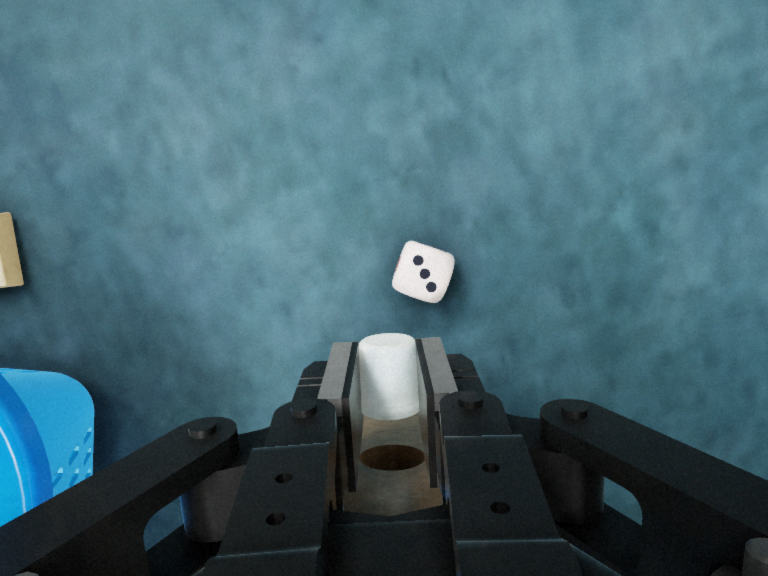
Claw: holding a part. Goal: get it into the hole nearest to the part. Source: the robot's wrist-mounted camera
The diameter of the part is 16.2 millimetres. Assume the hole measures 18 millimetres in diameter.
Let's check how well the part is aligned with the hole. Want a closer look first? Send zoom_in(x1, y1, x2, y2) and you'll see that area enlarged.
zoom_in(290, 300, 510, 520)
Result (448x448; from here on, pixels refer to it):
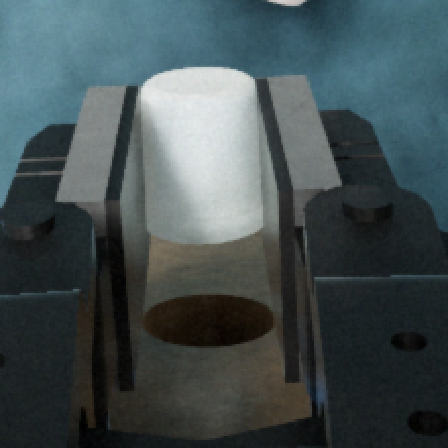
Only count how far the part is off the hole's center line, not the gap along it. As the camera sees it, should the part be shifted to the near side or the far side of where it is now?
the far side
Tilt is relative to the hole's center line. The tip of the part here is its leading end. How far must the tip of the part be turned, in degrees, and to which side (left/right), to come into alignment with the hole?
2 degrees, left
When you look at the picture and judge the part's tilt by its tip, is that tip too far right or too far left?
The tip is too far right.
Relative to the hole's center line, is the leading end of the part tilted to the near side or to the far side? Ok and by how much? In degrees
far side, 5 degrees
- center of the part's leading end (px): (205, 219)
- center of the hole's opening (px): (208, 319)
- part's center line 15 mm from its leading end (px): (199, 108)
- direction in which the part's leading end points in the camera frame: [0.05, 0.98, 0.18]
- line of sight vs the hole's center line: 68 degrees
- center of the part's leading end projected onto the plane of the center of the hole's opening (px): (207, 329)
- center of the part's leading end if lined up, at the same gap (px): (206, 211)
